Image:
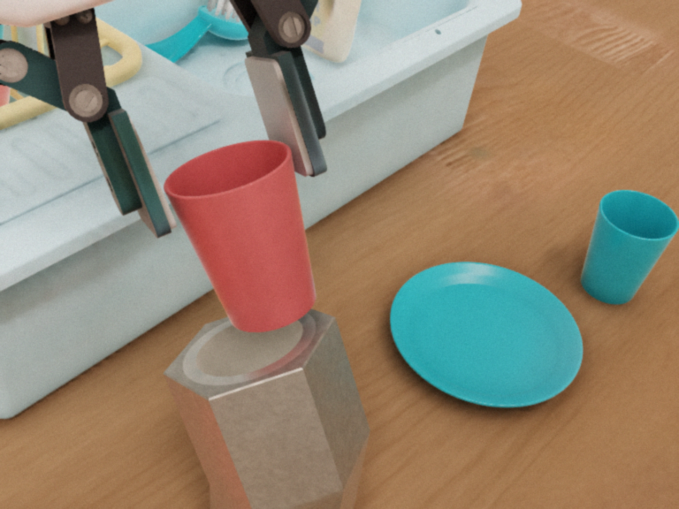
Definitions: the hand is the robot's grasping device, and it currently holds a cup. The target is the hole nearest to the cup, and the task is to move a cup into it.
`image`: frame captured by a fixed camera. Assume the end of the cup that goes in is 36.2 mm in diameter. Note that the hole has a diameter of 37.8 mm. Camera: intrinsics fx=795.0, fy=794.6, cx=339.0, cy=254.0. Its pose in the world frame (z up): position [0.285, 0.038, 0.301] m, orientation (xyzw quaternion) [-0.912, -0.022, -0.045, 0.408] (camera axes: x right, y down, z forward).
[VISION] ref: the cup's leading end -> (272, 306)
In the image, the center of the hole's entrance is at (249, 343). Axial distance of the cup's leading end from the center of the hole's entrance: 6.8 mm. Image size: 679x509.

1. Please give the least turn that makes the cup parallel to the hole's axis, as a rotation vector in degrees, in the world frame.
[-4, -2, -1]
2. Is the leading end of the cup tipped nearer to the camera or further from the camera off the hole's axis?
further
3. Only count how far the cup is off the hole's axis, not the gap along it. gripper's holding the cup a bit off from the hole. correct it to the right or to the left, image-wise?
to the left
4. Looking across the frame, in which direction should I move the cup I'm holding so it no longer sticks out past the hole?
To the left.
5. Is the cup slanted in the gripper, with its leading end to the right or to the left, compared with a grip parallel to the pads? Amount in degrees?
0.2° left
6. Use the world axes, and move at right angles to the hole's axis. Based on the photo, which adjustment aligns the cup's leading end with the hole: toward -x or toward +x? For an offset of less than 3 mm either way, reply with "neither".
-x
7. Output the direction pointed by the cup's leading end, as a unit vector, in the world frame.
[0.33, -0.22, -0.92]
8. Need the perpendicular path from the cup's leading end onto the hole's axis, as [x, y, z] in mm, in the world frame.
[-9.3, -10.4, -0.2]
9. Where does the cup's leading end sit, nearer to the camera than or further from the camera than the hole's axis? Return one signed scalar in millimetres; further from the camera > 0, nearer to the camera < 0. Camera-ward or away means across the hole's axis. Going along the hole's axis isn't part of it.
7.4
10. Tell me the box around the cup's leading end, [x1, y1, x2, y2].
[229, 281, 316, 333]
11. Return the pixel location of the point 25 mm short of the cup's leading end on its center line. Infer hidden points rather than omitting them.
(252, 244)
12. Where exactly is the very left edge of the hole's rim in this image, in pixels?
(195, 363)
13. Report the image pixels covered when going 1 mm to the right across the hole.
3.0
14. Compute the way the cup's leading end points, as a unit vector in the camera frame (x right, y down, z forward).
[0.23, 0.85, 0.47]
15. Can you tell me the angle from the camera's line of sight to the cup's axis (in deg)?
60.0
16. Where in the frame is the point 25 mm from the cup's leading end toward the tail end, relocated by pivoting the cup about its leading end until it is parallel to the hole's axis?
(251, 242)
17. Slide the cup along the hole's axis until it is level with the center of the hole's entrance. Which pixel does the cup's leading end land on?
(278, 322)
